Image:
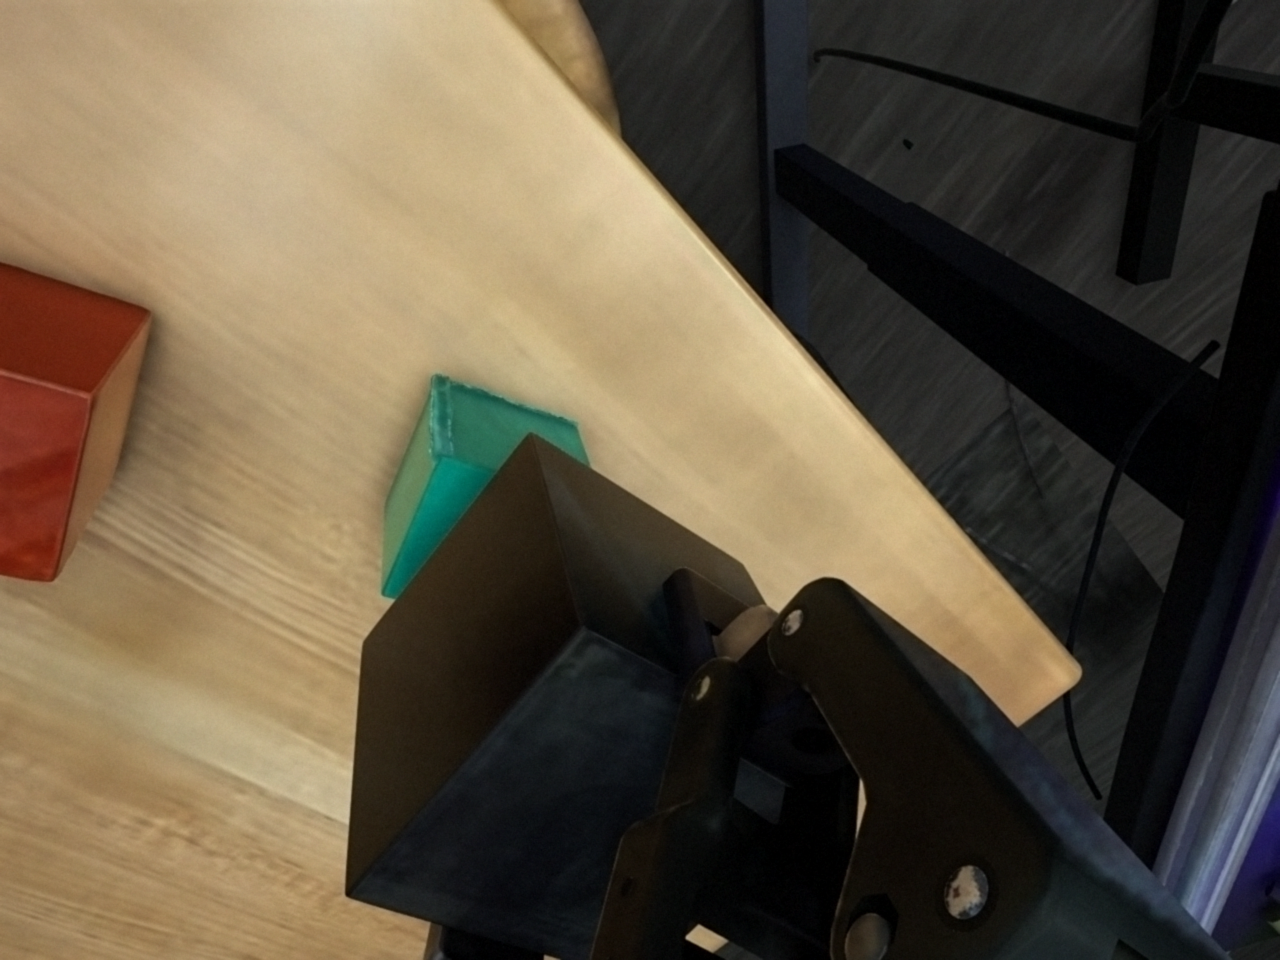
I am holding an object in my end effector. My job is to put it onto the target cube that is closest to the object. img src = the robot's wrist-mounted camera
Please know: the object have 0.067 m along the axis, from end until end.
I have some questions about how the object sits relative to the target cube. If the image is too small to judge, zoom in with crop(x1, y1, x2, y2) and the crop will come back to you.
crop(280, 240, 960, 920)
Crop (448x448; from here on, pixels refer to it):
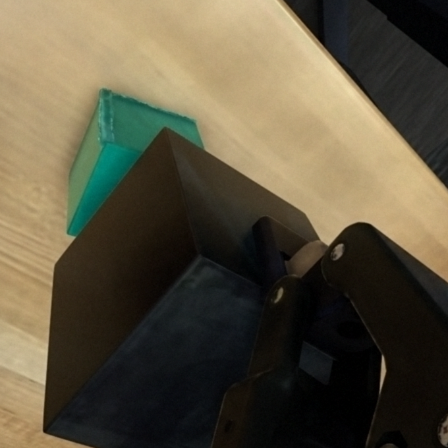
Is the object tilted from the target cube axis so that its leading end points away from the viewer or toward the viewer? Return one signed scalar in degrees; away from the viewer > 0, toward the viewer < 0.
1.4
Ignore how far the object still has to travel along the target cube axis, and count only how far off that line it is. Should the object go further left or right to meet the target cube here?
left
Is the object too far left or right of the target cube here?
right
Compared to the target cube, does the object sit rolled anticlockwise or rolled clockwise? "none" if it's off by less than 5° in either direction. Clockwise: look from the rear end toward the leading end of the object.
clockwise
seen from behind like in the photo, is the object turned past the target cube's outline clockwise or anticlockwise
clockwise
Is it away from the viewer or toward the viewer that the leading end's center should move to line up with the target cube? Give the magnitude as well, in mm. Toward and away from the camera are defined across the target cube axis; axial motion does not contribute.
toward, 4 mm
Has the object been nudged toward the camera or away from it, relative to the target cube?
Away from it
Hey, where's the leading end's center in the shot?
[183, 237]
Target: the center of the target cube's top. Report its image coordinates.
[138, 204]
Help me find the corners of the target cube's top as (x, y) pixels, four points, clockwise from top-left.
[101, 139], [215, 174], [170, 260], [61, 235]
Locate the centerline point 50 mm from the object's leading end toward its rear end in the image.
[208, 340]
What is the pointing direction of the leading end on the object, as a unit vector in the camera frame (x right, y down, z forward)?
[-0.22, -0.48, 0.85]
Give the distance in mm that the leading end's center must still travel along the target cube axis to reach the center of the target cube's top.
21 mm
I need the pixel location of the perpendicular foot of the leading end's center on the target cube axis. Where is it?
[143, 237]
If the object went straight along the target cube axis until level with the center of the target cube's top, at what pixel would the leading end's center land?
[176, 205]
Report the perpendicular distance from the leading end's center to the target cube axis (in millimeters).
15 mm
